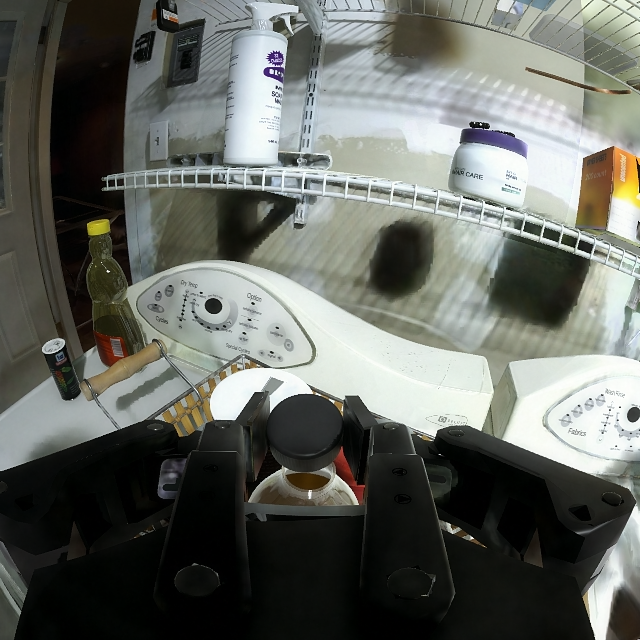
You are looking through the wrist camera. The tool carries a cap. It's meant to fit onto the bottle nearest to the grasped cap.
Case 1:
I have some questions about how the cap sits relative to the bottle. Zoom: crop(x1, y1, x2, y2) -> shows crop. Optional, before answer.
crop(240, 380, 380, 520)
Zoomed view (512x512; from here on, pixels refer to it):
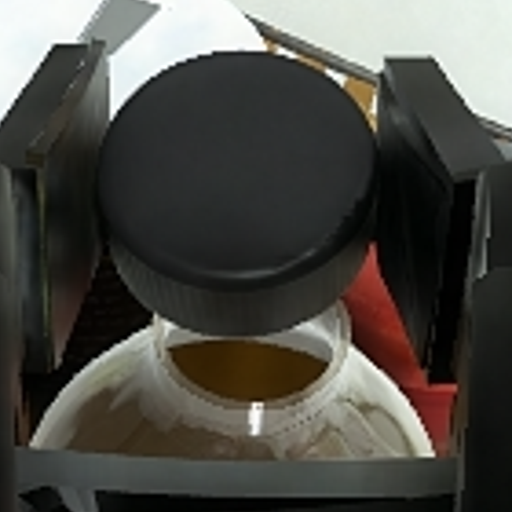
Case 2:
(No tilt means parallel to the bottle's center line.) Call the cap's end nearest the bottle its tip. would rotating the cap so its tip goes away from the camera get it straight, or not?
no
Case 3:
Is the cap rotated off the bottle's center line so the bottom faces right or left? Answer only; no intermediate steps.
Right
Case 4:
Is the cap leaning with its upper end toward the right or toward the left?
Its upper end is leaning toward the left.
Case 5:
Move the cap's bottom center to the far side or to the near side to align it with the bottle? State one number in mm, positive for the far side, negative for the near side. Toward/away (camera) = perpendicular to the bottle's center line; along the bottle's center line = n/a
5
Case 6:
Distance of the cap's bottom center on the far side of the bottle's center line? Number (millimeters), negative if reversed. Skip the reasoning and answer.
-5
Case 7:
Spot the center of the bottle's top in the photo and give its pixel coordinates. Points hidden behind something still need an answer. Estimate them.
[251, 326]
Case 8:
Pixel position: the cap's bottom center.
[241, 218]
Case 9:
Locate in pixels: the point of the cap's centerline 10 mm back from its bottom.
[240, 173]
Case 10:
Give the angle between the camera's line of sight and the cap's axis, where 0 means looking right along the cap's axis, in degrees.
28
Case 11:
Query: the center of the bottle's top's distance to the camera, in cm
15.5 cm
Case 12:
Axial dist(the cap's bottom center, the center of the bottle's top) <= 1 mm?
No
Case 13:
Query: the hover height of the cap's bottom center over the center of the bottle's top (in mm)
28
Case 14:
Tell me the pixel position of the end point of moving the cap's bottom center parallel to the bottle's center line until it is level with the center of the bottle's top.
[225, 352]
